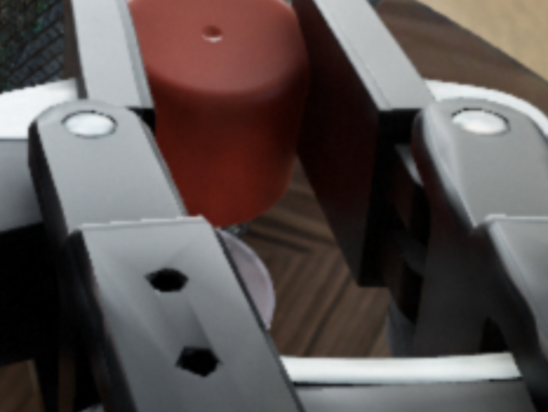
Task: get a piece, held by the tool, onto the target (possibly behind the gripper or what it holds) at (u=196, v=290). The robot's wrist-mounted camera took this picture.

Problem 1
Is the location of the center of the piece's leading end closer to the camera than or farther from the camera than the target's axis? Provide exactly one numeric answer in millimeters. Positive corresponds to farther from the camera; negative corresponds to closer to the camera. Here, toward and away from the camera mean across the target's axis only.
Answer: 0.4

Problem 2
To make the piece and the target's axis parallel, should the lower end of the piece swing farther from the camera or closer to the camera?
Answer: farther

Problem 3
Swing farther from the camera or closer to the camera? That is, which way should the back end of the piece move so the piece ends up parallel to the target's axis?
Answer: closer

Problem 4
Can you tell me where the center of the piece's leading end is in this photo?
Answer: [192, 153]

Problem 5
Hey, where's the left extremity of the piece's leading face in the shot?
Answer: [97, 132]

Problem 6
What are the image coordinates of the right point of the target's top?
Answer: [274, 309]

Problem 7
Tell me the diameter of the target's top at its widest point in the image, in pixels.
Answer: 158 px

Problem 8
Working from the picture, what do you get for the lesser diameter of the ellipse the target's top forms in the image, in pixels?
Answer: 134 px

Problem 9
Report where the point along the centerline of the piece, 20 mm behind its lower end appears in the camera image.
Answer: [210, 42]

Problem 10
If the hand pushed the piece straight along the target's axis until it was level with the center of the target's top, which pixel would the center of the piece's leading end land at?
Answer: [169, 281]
